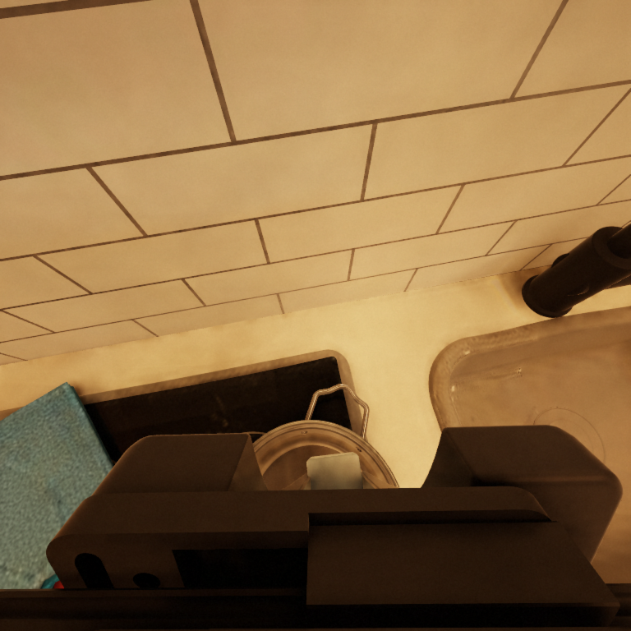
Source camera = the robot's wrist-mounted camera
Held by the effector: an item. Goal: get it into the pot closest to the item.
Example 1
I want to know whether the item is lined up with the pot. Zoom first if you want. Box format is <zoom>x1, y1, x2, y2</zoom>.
<zoom>80, 241, 470, 631</zoom>
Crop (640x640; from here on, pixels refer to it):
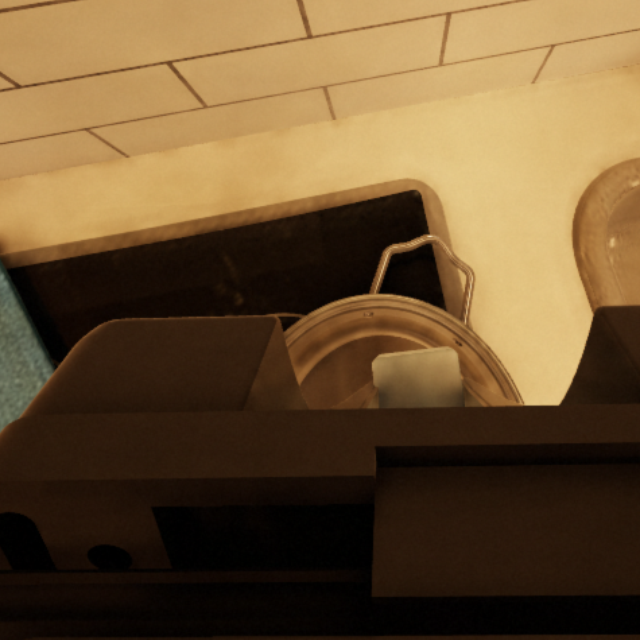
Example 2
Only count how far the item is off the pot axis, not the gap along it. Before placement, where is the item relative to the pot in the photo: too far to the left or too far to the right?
It's too far to the right.
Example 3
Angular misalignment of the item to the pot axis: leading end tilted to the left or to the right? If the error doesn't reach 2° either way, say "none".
none
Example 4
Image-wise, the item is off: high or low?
High
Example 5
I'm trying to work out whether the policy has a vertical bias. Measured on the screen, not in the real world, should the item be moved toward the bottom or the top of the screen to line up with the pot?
Bottom
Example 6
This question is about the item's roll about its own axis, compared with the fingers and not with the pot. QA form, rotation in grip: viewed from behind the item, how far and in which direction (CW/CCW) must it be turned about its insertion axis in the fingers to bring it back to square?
5° CW
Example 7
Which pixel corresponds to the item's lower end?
(418, 391)
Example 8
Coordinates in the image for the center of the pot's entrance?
(379, 467)
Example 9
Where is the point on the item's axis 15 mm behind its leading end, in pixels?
(419, 398)
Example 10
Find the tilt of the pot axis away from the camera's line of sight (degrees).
12
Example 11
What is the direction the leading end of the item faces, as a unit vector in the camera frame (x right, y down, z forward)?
[0.04, 0.37, 0.93]
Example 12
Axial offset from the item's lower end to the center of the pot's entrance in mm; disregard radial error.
Can't tell exactly when looking along the axis: probably 0 to 12 mm. A look from the side would help.
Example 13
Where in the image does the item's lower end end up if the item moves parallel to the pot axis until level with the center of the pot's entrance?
(417, 389)
